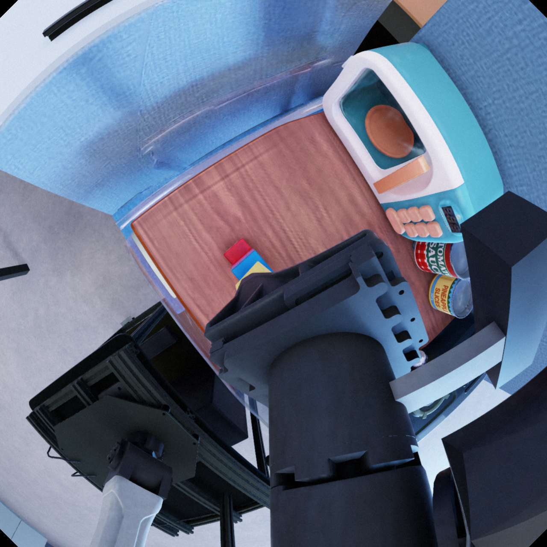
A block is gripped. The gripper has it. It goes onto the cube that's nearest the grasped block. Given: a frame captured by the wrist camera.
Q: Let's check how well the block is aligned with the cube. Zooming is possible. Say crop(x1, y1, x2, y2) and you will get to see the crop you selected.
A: crop(230, 230, 330, 330)
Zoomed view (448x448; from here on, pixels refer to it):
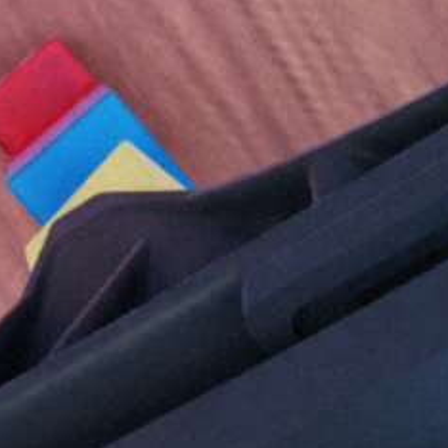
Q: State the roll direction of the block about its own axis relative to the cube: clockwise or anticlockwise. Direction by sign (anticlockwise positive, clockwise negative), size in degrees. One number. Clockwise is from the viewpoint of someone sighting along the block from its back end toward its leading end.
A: 9
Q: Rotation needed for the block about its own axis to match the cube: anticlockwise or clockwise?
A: Clockwise
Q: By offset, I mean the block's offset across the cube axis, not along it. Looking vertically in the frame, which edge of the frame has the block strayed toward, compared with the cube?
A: The bottom edge
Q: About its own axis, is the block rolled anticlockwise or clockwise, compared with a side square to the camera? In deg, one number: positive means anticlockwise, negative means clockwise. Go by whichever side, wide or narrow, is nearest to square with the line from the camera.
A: 22
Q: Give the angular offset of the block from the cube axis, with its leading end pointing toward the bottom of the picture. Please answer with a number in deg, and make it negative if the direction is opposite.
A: -14
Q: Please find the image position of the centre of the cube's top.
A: x=105, y=190
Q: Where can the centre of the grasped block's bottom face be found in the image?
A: x=130, y=238
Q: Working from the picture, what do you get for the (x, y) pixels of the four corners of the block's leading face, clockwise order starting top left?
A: x=123, y=135, x=235, y=228, x=137, y=332, x=22, y=248
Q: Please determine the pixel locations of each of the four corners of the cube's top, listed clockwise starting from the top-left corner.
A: x=2, y=183, x=112, y=87, x=206, y=197, x=98, y=291
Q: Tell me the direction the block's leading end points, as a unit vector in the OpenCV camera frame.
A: [-0.27, -0.38, 0.89]
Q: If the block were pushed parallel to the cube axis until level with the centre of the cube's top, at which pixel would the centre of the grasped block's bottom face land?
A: x=125, y=228
